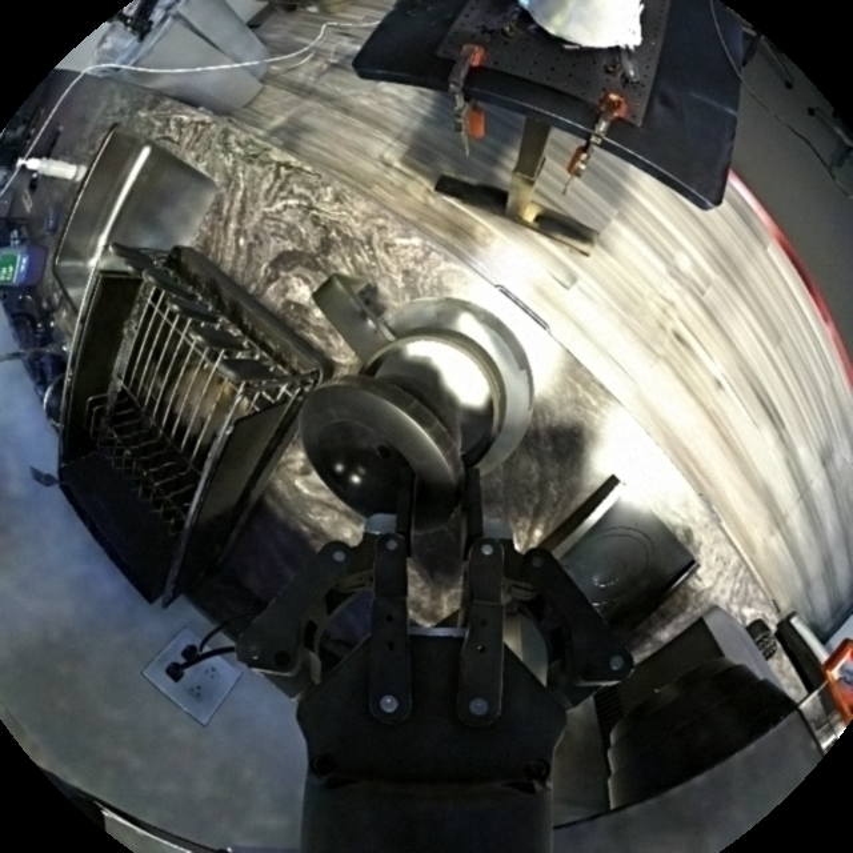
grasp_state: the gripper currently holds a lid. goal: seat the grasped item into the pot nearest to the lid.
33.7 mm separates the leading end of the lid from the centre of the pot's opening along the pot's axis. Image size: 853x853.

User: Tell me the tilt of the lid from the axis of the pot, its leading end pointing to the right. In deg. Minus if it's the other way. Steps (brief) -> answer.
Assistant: Leading end at (408, 424)
30 mm back along its center line: (379, 457)
If it were straight, that would be at (395, 440)
The difference has a component of 18.7 px to the left
At about 1.98 px/mm, that's 18.7 / 1.98 = 9.4 mm
Its back end leans asin(9.4 / 30) = 18° that way, so its leading end points to the right
Answer: 18
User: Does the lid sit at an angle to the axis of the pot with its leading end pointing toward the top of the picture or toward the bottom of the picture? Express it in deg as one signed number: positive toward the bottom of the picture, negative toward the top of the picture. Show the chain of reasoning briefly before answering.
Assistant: Leading end at (408, 424)
30 mm back along its center line: (379, 457)
If it were straight, that would be at (395, 440)
The difference has a component of 20.5 px toward the bottom of the picture
At about 1.95 px/mm, that's 20.5 / 1.95 = 10.5 mm
Its back end leans asin(10.5 / 30) = 20° that way, so its leading end points toward the top of the picture
Answer: -20
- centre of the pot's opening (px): (422, 412)
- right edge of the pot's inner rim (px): (494, 415)
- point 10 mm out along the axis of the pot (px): (419, 416)
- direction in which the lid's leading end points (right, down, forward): [0.45, -0.55, 0.71]
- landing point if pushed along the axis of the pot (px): (419, 412)
